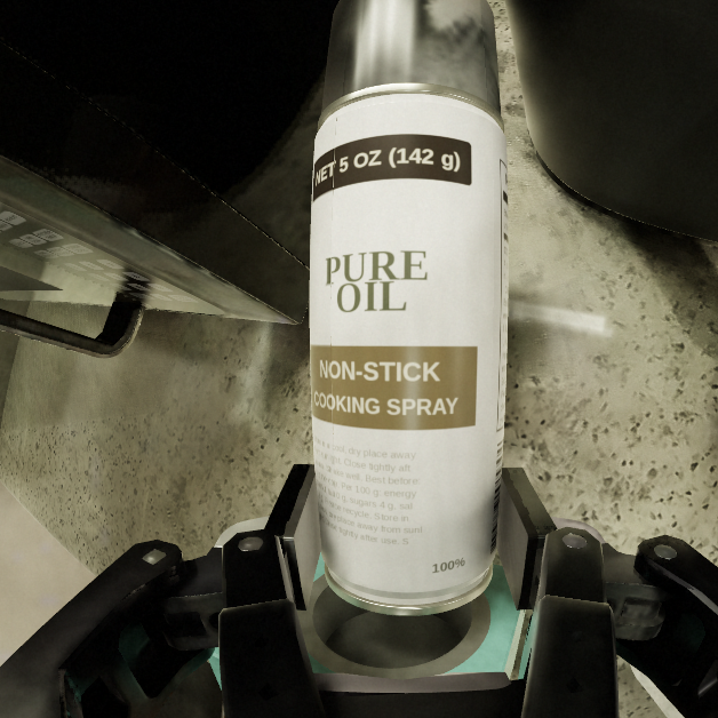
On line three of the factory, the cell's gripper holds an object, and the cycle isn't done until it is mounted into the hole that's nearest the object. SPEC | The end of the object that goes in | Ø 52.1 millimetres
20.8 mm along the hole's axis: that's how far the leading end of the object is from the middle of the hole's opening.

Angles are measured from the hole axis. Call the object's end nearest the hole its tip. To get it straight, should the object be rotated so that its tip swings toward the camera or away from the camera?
Away from the camera
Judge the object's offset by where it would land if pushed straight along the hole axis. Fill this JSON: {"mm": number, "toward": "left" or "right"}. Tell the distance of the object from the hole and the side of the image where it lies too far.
{"mm": 5.6, "toward": "right"}
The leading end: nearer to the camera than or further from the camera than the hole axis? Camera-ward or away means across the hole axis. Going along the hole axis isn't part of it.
Nearer
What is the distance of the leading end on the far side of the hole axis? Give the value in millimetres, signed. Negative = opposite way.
-4.4
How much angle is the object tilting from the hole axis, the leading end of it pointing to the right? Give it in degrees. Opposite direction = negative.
-1
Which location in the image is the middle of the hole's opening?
(392, 609)
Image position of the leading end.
(408, 567)
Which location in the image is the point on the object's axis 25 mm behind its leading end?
(408, 491)
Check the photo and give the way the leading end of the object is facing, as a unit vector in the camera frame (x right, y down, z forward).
[-0.01, 0.97, 0.23]
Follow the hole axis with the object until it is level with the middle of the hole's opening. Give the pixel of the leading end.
(409, 617)
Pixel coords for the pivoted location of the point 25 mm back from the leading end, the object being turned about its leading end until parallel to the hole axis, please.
(407, 495)
